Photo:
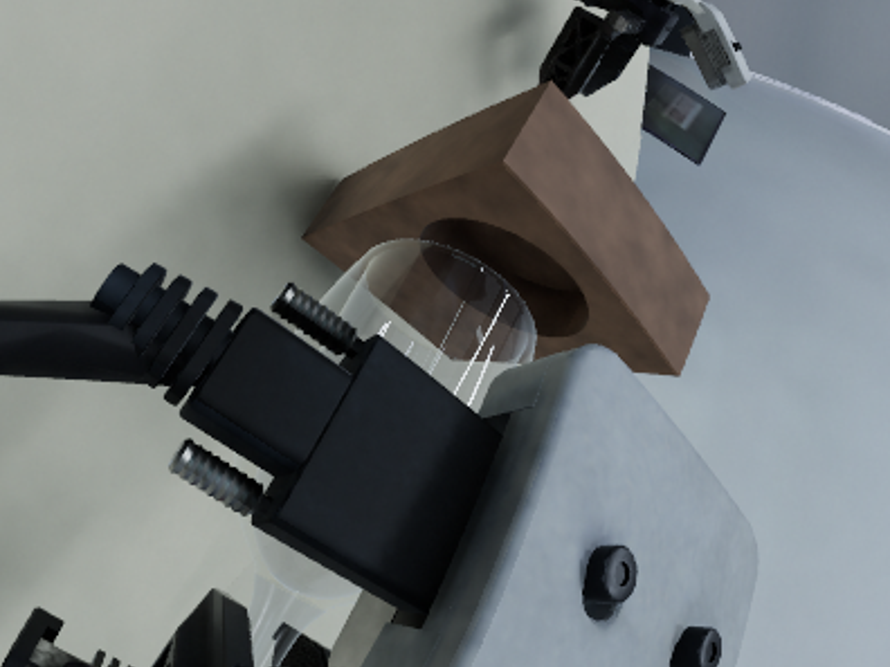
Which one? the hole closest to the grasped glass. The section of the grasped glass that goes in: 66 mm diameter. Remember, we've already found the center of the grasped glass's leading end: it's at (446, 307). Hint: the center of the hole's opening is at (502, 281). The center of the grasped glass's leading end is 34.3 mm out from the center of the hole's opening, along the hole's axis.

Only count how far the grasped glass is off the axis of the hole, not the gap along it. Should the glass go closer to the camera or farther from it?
Farther
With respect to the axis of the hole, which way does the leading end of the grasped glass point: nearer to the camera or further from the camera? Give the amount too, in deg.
10° further
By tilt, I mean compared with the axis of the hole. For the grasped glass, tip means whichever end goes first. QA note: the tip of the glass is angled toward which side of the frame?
Left
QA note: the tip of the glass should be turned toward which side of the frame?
Right
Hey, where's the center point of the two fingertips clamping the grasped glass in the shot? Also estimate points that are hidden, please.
(251, 615)
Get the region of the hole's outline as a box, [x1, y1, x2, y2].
[419, 218, 588, 337]
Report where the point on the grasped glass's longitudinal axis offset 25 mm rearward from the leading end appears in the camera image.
(411, 371)
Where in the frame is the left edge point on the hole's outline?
(419, 236)
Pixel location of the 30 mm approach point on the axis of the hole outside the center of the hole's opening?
(466, 346)
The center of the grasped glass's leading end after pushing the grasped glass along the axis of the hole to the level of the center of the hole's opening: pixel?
(493, 224)
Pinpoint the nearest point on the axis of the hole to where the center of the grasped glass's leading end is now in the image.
(460, 356)
